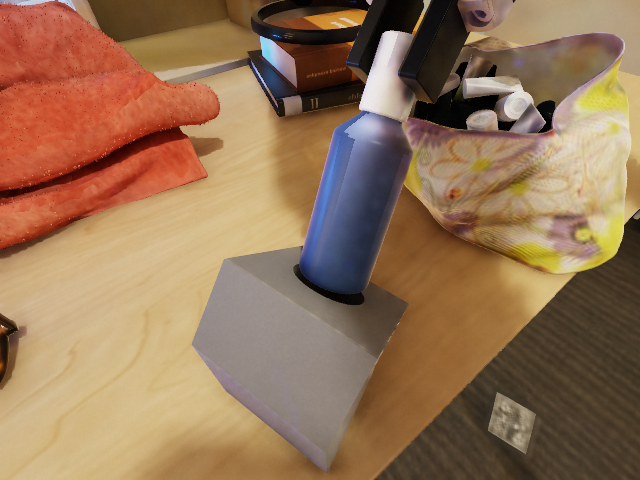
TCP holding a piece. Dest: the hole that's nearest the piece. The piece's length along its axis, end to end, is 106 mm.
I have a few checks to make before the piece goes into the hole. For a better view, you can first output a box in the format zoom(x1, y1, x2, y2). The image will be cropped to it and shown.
zoom(200, 0, 590, 390)
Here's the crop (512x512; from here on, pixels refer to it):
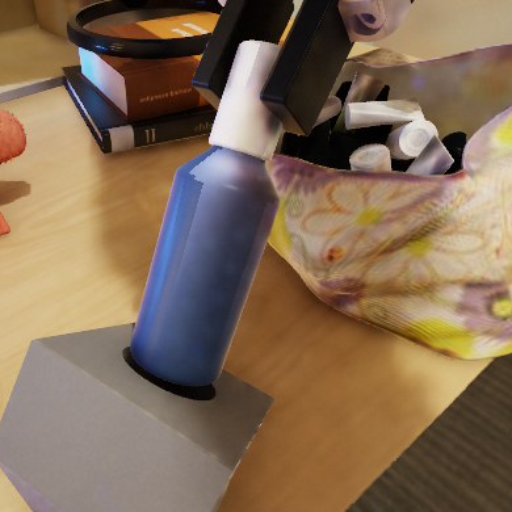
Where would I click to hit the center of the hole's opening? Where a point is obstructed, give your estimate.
(169, 371)
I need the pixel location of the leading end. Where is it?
(173, 362)
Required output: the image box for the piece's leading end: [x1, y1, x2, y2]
[129, 340, 217, 389]
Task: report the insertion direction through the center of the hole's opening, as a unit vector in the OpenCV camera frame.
[-0.40, 0.89, 0.23]
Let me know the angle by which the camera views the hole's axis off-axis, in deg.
71°
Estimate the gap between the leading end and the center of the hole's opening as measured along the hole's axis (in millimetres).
4 mm
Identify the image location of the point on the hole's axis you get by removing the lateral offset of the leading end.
(173, 362)
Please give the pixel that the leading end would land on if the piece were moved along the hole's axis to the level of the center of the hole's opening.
(169, 371)
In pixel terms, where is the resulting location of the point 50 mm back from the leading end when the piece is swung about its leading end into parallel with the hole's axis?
(231, 240)
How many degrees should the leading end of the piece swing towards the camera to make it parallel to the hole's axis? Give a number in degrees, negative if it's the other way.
8
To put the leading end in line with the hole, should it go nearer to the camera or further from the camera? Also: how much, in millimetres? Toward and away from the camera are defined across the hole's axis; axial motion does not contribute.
0 mm
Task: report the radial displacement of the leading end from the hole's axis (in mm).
0 mm
